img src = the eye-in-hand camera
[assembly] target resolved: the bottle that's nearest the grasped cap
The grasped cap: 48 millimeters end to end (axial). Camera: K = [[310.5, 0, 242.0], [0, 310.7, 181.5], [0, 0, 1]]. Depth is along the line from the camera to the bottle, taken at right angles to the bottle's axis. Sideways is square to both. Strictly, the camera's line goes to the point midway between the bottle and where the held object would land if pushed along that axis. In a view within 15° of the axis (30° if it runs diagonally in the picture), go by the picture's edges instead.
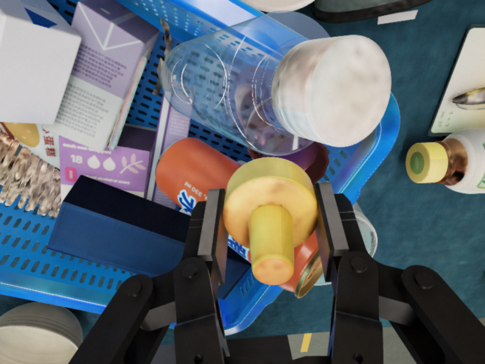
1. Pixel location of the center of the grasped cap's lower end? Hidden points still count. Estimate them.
x=269, y=193

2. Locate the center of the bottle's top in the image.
x=298, y=165

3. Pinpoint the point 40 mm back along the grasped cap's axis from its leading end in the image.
x=272, y=256

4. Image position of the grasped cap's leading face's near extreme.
x=255, y=158

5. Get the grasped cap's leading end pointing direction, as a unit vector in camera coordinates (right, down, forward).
[0.04, -0.53, 0.84]

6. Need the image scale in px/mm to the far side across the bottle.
1.5

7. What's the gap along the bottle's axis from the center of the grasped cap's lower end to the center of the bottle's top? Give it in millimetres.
27 mm

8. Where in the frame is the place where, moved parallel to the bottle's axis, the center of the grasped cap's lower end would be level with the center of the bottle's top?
x=261, y=165

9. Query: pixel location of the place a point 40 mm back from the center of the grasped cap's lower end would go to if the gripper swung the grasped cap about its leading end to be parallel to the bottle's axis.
x=285, y=256

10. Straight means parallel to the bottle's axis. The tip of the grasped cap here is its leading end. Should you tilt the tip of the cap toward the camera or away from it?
toward

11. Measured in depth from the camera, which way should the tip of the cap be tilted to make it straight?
Toward the camera

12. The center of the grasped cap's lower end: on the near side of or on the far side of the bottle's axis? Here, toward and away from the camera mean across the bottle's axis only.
near side

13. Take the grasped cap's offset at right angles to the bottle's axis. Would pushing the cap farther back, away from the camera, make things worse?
No

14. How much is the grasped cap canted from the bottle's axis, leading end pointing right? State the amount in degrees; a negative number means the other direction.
6

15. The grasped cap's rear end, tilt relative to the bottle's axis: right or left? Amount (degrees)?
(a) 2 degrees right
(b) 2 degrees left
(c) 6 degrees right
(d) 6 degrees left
d
